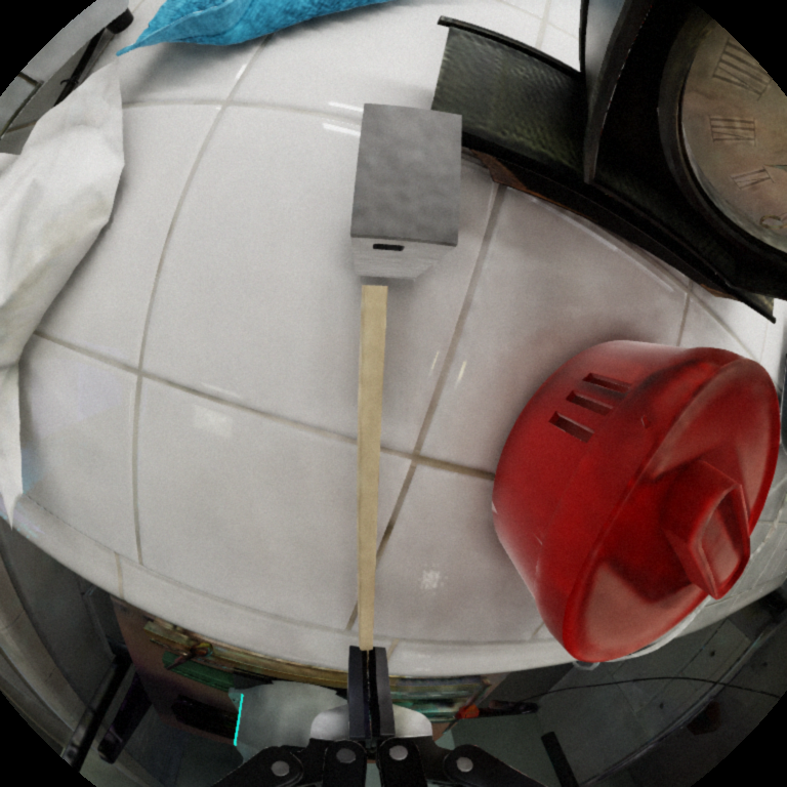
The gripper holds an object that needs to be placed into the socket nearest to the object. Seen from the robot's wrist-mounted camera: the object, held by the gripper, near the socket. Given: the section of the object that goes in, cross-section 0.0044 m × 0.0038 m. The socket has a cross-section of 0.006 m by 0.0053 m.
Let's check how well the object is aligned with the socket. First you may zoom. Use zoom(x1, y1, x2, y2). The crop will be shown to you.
zoom(240, 220, 510, 490)
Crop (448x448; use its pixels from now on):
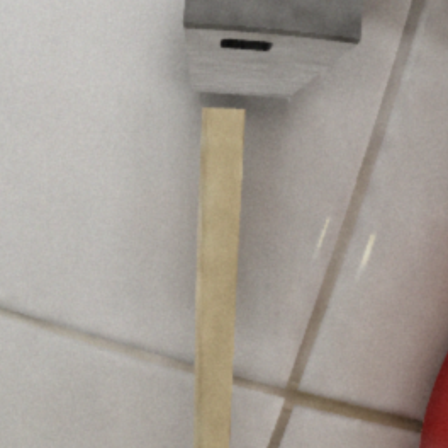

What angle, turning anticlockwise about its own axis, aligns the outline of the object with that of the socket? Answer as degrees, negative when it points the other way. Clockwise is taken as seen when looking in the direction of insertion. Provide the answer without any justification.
10.2

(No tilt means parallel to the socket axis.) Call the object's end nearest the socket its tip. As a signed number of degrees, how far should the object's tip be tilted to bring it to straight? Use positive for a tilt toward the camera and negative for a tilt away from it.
-6.9°

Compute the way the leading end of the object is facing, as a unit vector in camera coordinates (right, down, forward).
[0.06, -0.94, -0.33]

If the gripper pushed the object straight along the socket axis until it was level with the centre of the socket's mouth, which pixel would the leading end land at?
(228, 39)

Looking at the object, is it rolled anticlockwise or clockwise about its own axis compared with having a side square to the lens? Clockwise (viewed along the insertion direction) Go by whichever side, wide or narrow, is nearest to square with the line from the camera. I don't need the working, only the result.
Clockwise

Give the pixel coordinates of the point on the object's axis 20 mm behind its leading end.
(216, 279)

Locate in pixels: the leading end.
(223, 108)

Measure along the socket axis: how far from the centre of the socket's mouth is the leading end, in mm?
8.0 mm

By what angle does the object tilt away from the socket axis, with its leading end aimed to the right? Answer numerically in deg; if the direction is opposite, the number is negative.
-0.9

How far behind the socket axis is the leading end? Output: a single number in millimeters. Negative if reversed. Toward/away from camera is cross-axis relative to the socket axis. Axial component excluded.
-2.5

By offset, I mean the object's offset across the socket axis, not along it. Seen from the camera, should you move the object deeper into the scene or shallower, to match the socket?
Deeper

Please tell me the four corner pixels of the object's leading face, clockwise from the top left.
(201, 107), (238, 108), (246, 109), (207, 108)

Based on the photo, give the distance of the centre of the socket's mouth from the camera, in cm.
6.8 cm

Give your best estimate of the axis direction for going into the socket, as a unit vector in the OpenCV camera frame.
[0.07, -0.98, -0.21]

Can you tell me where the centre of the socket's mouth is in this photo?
(246, 44)
